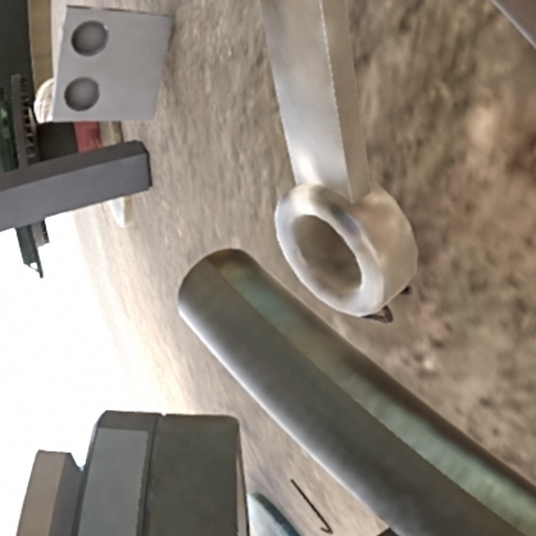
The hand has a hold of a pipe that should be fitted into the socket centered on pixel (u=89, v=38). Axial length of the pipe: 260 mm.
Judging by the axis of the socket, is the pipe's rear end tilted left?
no

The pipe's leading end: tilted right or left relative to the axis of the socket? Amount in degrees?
left, 7.9°

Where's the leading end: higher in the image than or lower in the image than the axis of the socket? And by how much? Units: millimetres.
lower, 14.5 mm

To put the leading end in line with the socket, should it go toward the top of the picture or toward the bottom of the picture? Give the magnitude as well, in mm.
up, 14.5 mm

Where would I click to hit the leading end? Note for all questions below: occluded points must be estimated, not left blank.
[216, 285]

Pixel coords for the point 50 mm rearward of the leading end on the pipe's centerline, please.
[332, 398]

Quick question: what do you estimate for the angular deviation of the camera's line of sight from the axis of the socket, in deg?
13.5°

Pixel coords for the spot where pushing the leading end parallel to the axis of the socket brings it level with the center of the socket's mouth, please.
[86, 61]
